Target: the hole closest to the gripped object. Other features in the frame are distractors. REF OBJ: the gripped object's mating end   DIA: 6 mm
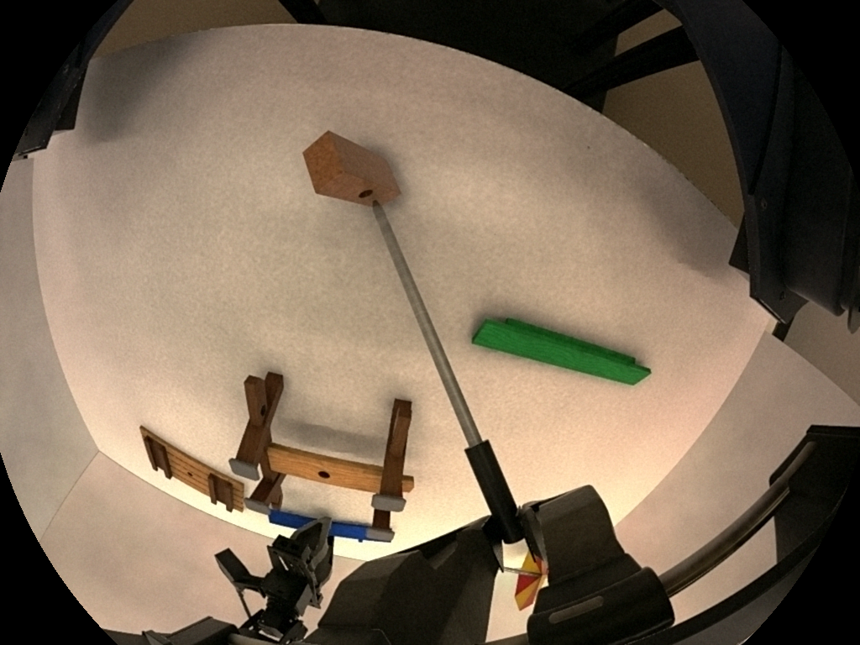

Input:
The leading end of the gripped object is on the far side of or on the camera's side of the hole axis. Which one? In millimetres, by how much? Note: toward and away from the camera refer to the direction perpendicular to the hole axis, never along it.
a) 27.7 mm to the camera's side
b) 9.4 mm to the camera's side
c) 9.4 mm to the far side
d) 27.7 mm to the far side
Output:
c

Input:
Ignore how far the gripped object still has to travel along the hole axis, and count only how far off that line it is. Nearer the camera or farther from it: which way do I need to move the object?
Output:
Nearer the camera.

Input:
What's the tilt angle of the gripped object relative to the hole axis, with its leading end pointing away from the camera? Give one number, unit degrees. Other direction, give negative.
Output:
21

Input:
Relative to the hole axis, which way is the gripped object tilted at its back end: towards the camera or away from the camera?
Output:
towards

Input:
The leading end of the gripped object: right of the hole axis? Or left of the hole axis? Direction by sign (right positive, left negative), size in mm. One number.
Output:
3.0

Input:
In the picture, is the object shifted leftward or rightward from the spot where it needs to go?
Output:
It's shifted rightward.

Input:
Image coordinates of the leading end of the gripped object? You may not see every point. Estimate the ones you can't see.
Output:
(374, 201)

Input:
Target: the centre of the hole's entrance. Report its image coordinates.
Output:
(365, 193)

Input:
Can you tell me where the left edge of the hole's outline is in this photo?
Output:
(358, 196)

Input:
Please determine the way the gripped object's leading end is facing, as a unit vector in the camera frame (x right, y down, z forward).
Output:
[-0.37, -0.87, 0.34]

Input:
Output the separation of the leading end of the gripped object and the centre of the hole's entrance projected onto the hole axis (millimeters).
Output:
2.3 mm

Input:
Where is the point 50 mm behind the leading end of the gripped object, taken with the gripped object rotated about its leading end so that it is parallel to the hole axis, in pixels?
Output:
(406, 279)
